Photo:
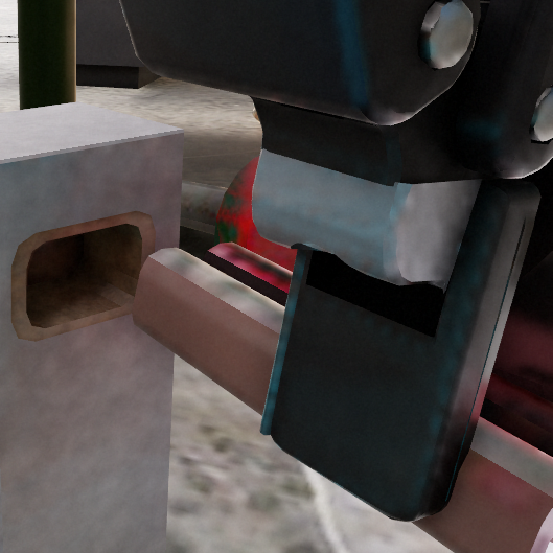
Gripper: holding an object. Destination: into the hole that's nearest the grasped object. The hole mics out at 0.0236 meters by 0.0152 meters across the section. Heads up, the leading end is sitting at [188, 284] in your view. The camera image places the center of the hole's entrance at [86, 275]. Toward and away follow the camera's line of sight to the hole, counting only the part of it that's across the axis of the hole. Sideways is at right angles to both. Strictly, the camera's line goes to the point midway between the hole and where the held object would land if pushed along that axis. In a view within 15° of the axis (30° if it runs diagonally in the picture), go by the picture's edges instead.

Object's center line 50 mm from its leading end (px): [471, 455]
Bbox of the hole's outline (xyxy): [26, 223, 142, 328]
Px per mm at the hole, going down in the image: 6.0
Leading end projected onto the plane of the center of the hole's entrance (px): [139, 261]

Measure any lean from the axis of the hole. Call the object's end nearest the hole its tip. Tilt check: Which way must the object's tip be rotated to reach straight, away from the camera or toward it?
The tip must be rotated 2.2° away from the camera.

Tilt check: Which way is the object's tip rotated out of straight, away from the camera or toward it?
The tip is rotated 2.2° toward the camera.

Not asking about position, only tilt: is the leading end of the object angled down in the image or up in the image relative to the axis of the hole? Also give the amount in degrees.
Up, 4.5°

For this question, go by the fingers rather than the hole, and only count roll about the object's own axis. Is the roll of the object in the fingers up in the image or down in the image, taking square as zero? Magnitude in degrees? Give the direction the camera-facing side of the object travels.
Up, 0.3°

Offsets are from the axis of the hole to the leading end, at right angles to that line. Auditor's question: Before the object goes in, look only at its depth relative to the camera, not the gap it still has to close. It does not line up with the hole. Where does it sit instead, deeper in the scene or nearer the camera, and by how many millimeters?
Deeper in the scene, 9.5 mm

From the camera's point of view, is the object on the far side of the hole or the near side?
The far side

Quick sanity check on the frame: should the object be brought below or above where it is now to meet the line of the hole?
Below

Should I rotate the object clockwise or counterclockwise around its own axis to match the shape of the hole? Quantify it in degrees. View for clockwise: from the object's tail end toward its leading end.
Counterclockwise, 6.9°

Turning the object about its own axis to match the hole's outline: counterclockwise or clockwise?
Counterclockwise

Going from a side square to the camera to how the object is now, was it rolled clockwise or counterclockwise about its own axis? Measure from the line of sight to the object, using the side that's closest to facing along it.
Counterclockwise
